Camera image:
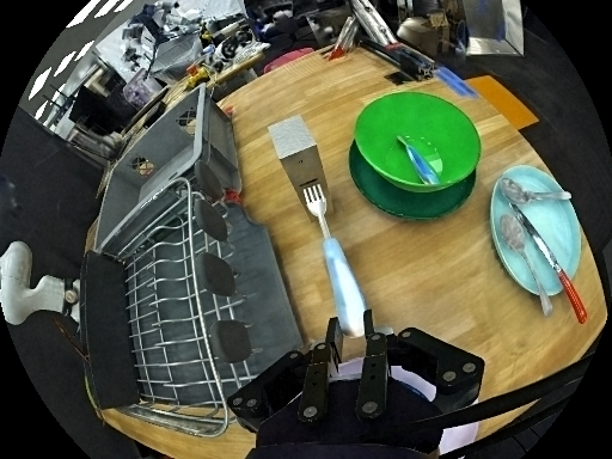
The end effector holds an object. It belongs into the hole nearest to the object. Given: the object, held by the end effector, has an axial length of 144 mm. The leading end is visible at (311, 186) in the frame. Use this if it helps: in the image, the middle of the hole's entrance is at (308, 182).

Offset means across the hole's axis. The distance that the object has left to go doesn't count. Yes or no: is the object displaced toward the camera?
Yes
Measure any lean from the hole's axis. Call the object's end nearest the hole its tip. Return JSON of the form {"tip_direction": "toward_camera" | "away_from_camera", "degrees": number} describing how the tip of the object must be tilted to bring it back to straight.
{"tip_direction": "away_from_camera", "degrees": 5.0}
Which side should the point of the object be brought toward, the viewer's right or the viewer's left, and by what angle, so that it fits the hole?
The viewer's left, 4.1°
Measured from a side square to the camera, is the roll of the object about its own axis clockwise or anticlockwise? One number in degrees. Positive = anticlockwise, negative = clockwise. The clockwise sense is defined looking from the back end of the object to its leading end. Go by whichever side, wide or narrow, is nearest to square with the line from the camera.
1.3
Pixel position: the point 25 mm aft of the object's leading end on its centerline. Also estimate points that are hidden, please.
(318, 208)
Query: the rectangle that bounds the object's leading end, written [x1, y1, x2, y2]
[302, 183, 319, 190]
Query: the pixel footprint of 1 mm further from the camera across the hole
0.6
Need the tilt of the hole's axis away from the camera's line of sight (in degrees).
53.3
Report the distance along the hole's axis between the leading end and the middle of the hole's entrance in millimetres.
8.5 mm
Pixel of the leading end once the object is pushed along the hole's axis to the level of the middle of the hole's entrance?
(308, 180)
